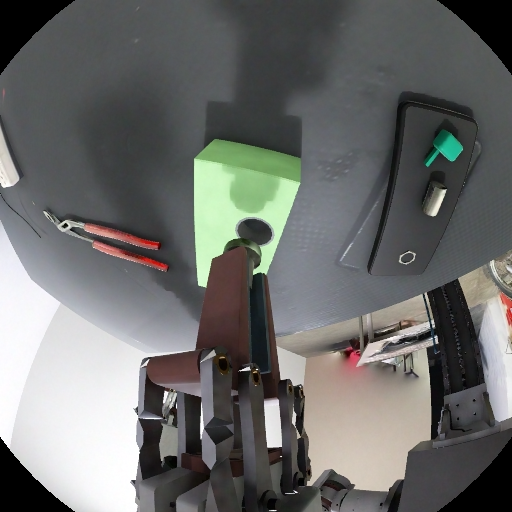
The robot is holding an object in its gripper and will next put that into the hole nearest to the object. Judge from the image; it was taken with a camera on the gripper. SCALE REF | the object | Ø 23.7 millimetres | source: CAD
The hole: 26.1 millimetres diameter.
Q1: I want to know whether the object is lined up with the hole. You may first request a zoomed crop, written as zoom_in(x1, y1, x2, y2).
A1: zoom_in(200, 160, 310, 270)
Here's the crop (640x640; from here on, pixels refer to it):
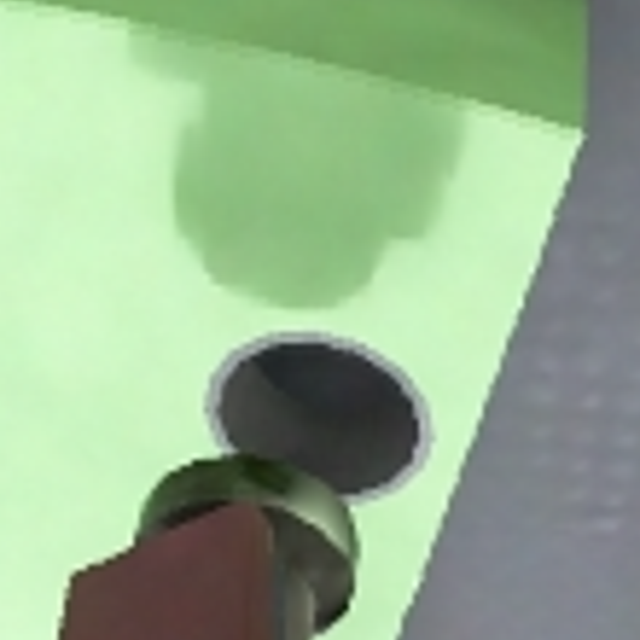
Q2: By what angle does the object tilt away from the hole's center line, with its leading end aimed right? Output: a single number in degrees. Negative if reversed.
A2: -5
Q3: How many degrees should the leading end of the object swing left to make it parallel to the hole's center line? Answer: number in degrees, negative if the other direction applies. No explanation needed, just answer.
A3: -5
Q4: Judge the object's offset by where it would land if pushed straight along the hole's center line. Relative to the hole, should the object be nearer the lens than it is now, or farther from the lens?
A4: Farther
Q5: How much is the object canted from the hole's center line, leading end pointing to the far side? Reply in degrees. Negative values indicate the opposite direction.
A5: 2
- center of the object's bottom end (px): (248, 535)
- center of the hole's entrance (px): (317, 423)
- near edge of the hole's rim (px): (340, 346)
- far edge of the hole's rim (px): (297, 491)
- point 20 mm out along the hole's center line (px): (287, 537)
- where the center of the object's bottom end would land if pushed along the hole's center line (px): (297, 371)
